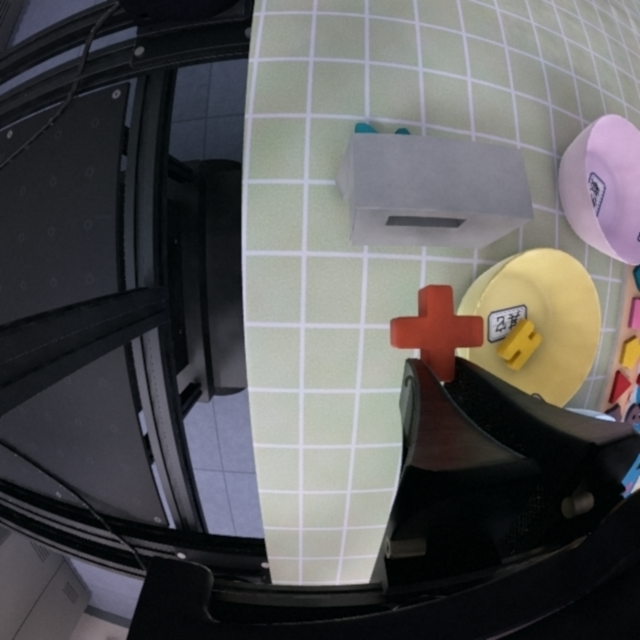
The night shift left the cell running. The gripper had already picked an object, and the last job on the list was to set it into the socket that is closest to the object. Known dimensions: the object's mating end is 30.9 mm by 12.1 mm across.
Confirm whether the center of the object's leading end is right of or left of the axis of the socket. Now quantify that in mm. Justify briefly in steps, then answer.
Leading end at (434, 286), socket at (425, 221)
Gap along the axis ≈ 27.1 mm
Pushed straight in, it lands at (430, 213)
Its miss has a component of 4.9 px right
Scale that way ≈ 2.57 px/mm
Offset = 4.9 / 2.57 = 1.9 mm
Answer: Right, 1.9 mm
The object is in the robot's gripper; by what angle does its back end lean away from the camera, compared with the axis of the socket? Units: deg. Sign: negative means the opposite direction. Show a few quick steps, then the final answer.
If it were straight, the object would be seen about 83° from end-on
It's seen about 82° from end-on
Its back end leans 83 - 82 = 1° towards the camera, so its leading end points away from the camera
Answer: -1
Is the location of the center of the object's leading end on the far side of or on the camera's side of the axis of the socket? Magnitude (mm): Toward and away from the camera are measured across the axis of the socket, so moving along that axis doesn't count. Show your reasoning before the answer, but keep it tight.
Leading end at (434, 286), socket at (425, 221)
Gap along the axis ≈ 27.1 mm
Pushed straight in, it lands at (430, 213)
Its miss has a component of 7.8 px towards the camera
Scale that way ≈ 0.81 px/mm
Offset = 7.8 / 0.81 = 9.6 mm
Answer: Camera's side, 9.6 mm
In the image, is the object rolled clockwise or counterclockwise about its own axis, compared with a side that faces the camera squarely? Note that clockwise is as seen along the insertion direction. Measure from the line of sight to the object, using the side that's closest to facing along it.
Clockwise
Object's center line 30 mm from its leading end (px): (436, 371)
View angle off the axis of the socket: 72 degrees
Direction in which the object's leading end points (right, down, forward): [-0.02, -1.00, 0.04]
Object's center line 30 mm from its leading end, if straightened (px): (434, 371)
